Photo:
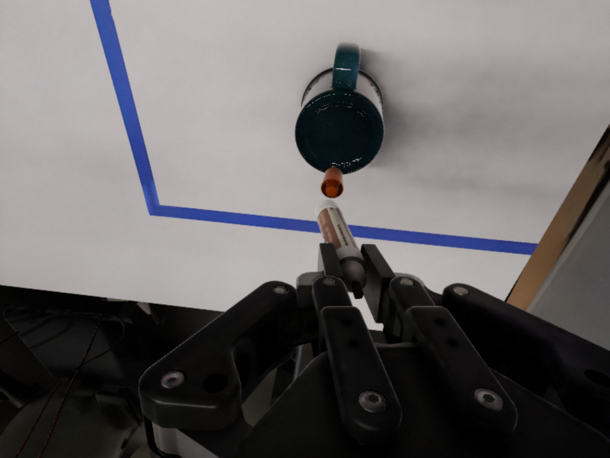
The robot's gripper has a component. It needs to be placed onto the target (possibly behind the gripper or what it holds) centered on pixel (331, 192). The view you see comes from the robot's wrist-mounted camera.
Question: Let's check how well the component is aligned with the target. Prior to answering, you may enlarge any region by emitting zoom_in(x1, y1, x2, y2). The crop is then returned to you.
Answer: zoom_in(280, 160, 380, 260)
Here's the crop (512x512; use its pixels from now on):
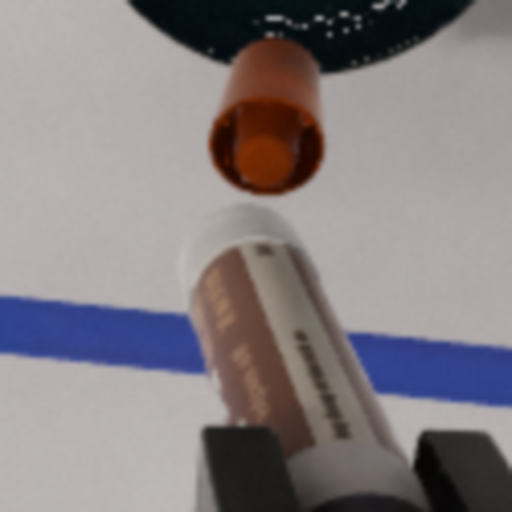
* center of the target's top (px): (264, 165)
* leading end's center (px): (241, 264)
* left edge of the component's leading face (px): (178, 261)
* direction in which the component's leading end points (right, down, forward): [-0.06, -0.36, 0.93]
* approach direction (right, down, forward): [0.11, -0.60, 0.79]
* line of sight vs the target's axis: 31°
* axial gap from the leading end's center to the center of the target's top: 27 mm
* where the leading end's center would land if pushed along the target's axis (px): (252, 167)
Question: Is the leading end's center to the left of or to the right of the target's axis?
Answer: left
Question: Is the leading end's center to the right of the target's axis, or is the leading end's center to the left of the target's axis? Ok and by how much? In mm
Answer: left, 2 mm
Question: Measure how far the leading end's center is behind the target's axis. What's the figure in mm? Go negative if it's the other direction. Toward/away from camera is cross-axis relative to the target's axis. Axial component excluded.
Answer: 0
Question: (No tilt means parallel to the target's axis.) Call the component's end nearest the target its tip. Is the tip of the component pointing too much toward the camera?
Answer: No
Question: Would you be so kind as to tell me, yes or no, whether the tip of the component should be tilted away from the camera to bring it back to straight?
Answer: No
